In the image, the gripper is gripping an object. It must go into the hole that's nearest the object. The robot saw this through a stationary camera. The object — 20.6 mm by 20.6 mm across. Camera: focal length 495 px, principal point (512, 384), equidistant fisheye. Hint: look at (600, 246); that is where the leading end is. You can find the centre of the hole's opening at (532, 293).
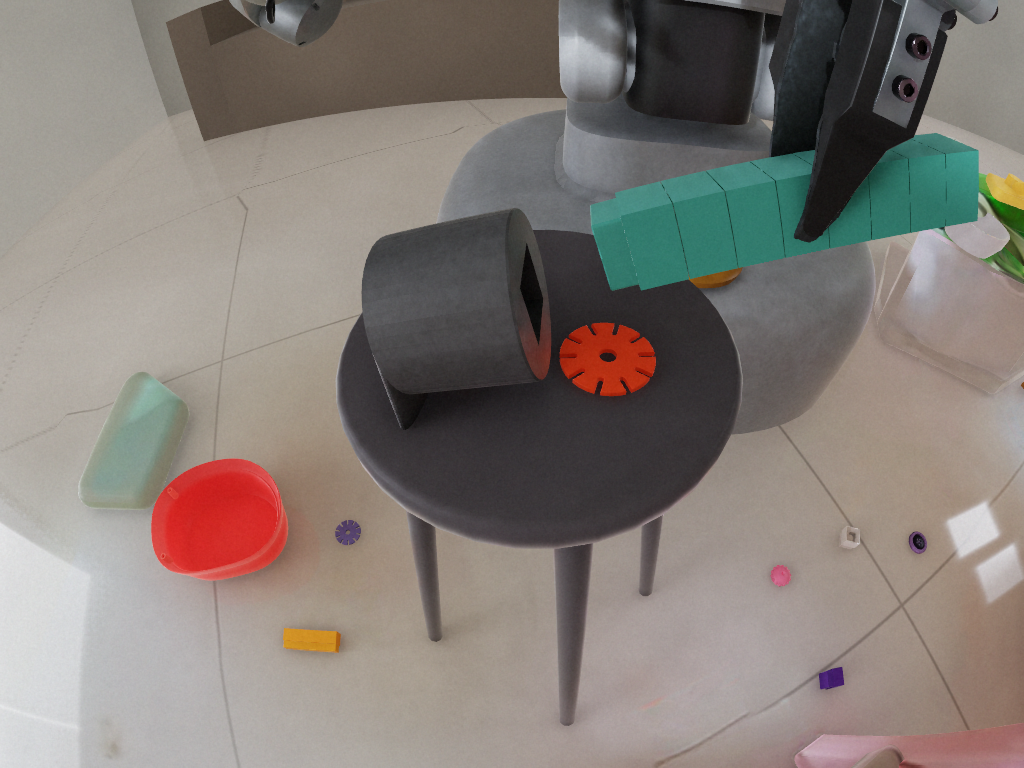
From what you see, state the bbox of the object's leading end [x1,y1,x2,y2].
[589, 204, 611, 292]
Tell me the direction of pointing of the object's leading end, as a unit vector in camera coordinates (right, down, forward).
[-0.93, 0.21, 0.31]
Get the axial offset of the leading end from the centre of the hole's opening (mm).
21.0
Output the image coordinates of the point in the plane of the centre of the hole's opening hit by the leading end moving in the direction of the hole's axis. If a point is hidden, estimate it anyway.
(523, 257)
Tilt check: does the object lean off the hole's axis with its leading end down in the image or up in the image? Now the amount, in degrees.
7.1° down
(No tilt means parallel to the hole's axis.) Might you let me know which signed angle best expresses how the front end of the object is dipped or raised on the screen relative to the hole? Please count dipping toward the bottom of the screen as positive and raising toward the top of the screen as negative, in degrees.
+7.1°
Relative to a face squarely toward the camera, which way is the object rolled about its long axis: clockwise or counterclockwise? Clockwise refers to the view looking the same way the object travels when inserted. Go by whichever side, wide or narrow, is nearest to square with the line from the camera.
Counterclockwise
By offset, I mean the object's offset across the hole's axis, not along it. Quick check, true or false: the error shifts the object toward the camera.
True
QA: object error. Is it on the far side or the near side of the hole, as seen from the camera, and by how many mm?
Near side, 5.3 mm
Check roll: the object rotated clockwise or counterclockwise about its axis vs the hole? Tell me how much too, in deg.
11.7° clockwise
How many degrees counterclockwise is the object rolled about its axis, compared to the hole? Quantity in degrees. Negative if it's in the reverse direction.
-11.7
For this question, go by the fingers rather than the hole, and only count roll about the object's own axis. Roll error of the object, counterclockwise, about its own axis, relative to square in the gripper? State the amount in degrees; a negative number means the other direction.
-6.5
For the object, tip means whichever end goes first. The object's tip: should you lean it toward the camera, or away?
toward
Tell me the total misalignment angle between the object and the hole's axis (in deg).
7.3
